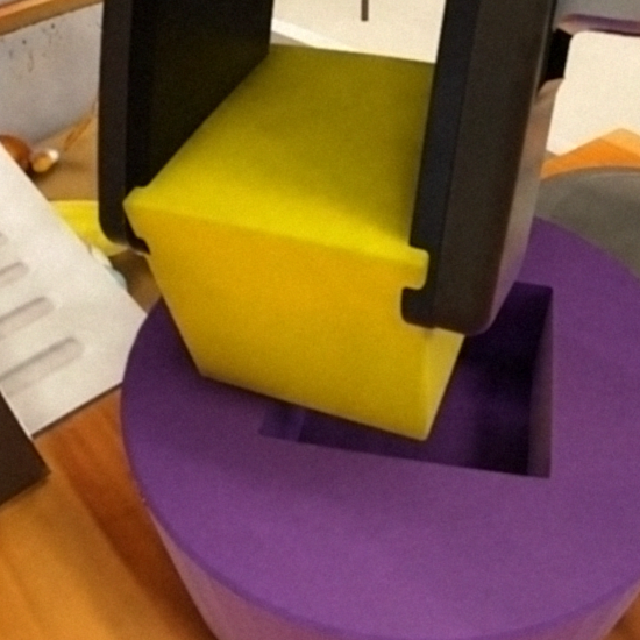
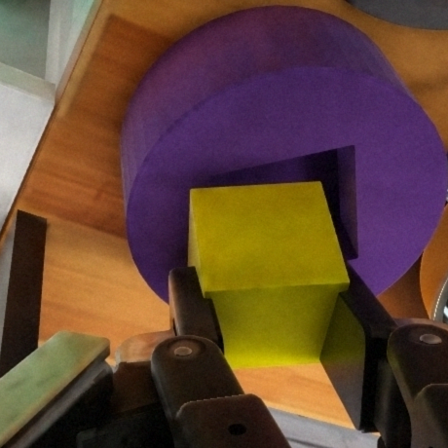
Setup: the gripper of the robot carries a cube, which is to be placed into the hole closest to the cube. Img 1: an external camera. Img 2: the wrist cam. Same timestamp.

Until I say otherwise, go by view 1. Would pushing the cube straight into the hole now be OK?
No. Swing the cube's tail end 4° right and 10° away from the camera, pivoting on its leading end. Turn it 10° counterclockwise, as seen from its tail end. Shift the cube 0.0091 m right and 0.0033 m towards the camera. Then push it straight in.
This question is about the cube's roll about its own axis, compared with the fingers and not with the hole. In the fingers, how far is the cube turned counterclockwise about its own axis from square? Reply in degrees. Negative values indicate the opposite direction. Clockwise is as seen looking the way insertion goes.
0
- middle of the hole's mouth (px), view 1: (423, 351)
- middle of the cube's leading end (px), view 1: (352, 311)
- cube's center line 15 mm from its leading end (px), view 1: (340, 225)
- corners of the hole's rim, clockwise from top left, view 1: (327, 255), (552, 287), (550, 480), (257, 435)
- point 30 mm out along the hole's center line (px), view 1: (442, 136)
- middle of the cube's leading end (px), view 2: (250, 230)
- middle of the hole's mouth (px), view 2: (287, 219)
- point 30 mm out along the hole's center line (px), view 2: (317, 304)
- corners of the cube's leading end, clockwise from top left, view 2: (190, 188), (321, 181), (302, 266), (187, 273)
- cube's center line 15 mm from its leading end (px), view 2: (259, 280)
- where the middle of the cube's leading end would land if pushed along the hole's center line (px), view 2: (247, 221)
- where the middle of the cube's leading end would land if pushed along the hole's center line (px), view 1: (352, 331)
